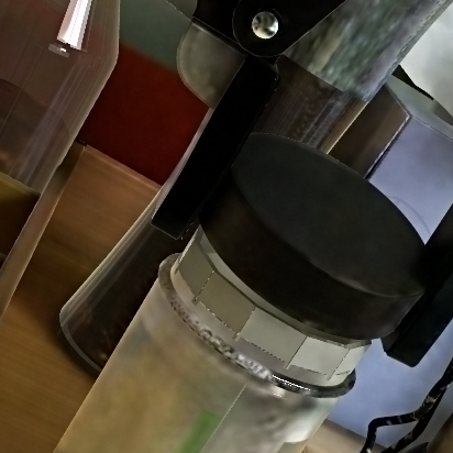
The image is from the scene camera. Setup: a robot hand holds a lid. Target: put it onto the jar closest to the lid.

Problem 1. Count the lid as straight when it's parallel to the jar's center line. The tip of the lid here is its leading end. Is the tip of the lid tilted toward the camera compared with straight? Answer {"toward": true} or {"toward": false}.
{"toward": false}
